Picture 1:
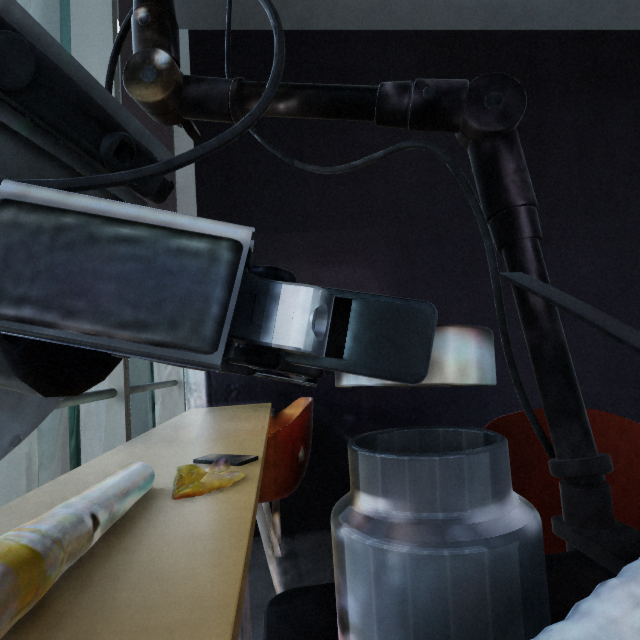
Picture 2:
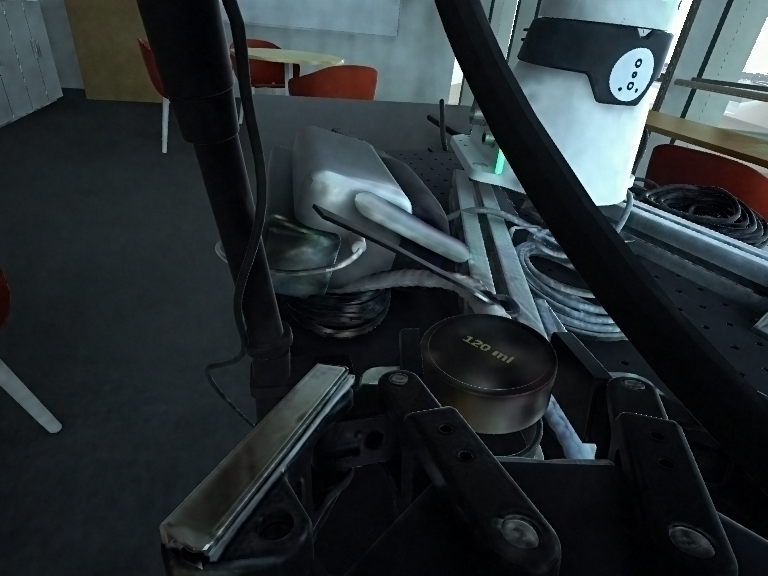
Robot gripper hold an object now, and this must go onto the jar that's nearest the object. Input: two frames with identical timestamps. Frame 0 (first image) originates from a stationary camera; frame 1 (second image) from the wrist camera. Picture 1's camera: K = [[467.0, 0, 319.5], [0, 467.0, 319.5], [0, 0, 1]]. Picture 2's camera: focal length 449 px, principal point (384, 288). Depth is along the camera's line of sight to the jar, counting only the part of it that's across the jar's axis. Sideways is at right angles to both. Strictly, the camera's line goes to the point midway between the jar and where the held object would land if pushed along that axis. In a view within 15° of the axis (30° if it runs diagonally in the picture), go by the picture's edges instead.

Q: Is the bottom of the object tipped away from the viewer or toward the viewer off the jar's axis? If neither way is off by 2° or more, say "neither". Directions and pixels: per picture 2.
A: neither
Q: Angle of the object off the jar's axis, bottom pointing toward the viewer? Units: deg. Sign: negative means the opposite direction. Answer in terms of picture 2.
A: 1
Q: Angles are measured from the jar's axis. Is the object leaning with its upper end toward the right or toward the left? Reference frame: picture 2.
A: Its upper end is leaning toward the left.
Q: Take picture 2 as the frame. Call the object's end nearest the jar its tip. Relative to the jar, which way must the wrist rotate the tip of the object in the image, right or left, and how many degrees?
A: Left, 5 degrees
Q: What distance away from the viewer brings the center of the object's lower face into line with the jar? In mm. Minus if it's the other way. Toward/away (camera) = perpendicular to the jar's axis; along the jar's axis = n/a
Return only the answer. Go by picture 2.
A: 3
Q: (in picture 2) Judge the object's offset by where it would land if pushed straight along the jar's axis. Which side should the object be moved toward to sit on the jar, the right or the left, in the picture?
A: right
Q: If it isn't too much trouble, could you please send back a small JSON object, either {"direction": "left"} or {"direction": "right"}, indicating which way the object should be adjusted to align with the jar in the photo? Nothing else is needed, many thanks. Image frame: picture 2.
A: {"direction": "right"}
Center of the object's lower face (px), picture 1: (412, 386)
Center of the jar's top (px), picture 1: (423, 437)
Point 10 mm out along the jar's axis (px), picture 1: (420, 403)
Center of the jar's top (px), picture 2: (484, 410)
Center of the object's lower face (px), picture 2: (482, 384)
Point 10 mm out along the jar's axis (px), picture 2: (490, 392)
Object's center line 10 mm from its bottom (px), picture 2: (485, 363)
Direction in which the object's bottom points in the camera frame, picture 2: [-0.01, 0.88, 0.47]
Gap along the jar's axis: 15 mm
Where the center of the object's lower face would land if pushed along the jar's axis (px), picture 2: (474, 413)
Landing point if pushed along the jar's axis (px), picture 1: (416, 434)
